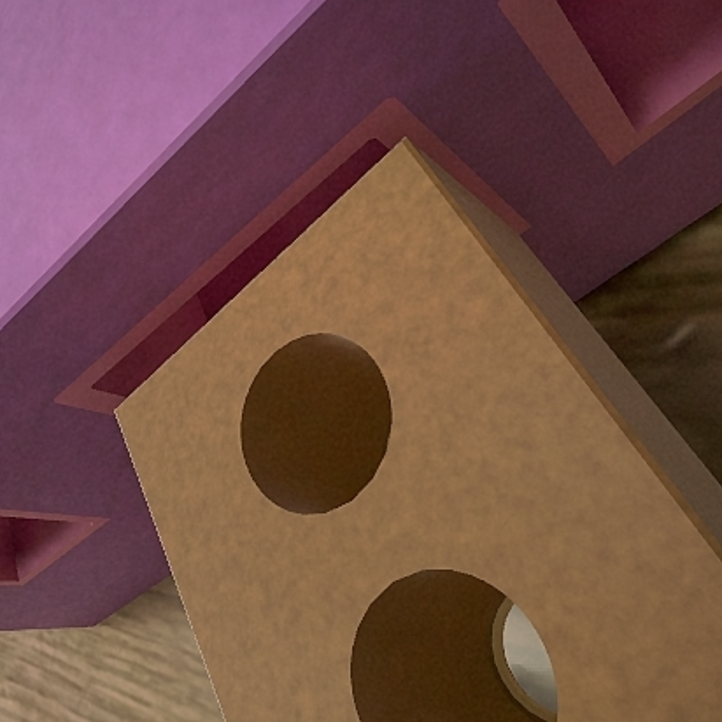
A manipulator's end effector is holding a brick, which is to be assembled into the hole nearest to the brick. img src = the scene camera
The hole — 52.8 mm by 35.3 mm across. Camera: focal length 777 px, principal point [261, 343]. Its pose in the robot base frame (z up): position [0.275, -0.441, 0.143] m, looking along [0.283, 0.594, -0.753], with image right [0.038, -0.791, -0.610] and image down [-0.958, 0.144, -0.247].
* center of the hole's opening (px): [296, 312]
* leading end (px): [319, 319]
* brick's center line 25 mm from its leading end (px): [406, 472]
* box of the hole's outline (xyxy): [88, 135, 496, 426]
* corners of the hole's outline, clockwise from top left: [88, 388], [373, 135], [496, 239], [246, 426]
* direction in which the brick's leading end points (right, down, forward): [-0.39, -0.76, 0.52]
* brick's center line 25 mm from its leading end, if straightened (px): [394, 477]
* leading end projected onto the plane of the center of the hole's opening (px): [307, 293]

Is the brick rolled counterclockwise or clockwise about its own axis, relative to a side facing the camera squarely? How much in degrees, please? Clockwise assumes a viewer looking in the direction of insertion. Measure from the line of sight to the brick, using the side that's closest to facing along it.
22 degrees counterclockwise

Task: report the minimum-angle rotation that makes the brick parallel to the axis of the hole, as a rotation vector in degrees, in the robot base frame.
[-1, 2, -3]

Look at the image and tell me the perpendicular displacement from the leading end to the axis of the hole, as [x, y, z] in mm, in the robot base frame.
[-1.6, 3.2, -1.8]

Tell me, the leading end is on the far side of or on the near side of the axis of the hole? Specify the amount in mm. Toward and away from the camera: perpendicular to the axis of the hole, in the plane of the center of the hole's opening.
3.1 mm to the near side

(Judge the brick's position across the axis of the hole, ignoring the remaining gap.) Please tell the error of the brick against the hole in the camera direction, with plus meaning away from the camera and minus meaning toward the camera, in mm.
-3.1 mm

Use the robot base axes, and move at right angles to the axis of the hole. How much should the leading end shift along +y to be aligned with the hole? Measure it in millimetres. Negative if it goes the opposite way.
3.2

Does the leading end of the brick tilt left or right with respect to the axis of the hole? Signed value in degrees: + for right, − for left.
-4

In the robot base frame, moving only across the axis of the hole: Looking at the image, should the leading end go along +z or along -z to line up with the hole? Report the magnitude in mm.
1.8 mm -z

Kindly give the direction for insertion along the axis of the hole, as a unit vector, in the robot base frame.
[0.89, 0.46, 0.00]
